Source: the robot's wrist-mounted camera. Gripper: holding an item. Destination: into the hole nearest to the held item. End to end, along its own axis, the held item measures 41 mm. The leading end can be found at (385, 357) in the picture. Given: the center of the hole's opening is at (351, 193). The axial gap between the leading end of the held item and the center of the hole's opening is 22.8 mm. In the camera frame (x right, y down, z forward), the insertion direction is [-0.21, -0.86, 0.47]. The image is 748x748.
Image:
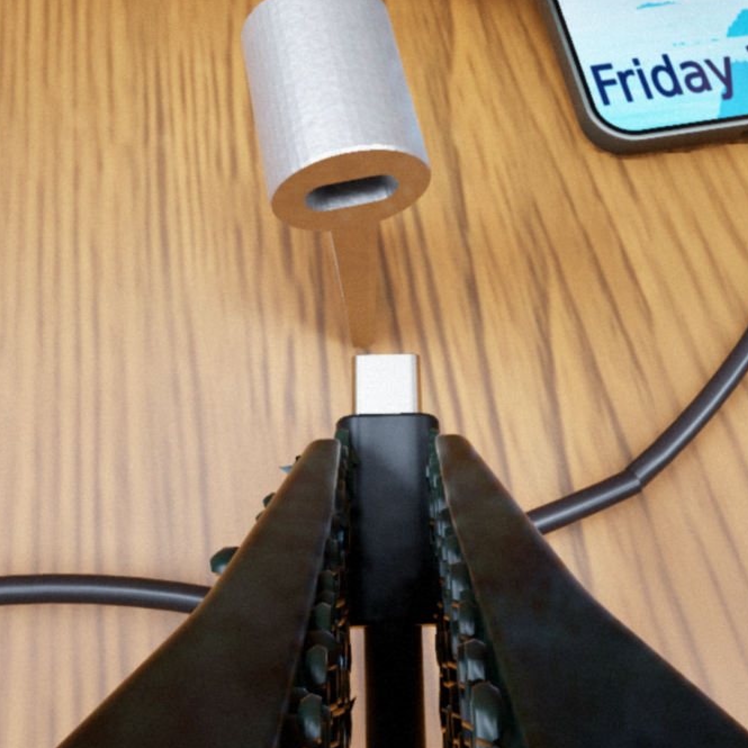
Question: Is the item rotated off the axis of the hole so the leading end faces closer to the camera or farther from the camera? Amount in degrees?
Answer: 1° farther
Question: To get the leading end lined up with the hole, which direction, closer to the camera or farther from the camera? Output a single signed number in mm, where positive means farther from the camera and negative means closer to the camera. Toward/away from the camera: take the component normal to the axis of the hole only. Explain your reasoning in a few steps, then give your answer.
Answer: Leading end at (385, 357), hole at (351, 193)
Gap along the axis ≈ 22.8 mm
Pushed straight in, it lands at (349, 193)
Its miss has a component of 0.2 px closer to the camera
Scale that way ≈ 3.5 px/mm
Offset = 0.2 / 3.5 = 0.1 mm
Final answer: 0.1
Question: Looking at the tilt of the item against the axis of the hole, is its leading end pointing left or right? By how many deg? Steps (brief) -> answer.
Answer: Leading end at (385, 357)
30 mm back along its center line: (393, 637)
If it were straight, that would be at (446, 630)
The difference has a component of 53.3 px left
At about 9.62 px/mm, that's 53.3 / 9.62 = 5.5 mm
Its back end leans asin(5.5 / 30) = 11° that way, so its leading end points right
Final answer: 11° right
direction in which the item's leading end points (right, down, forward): [-0.03, -0.87, 0.49]
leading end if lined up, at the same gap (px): (388, 356)
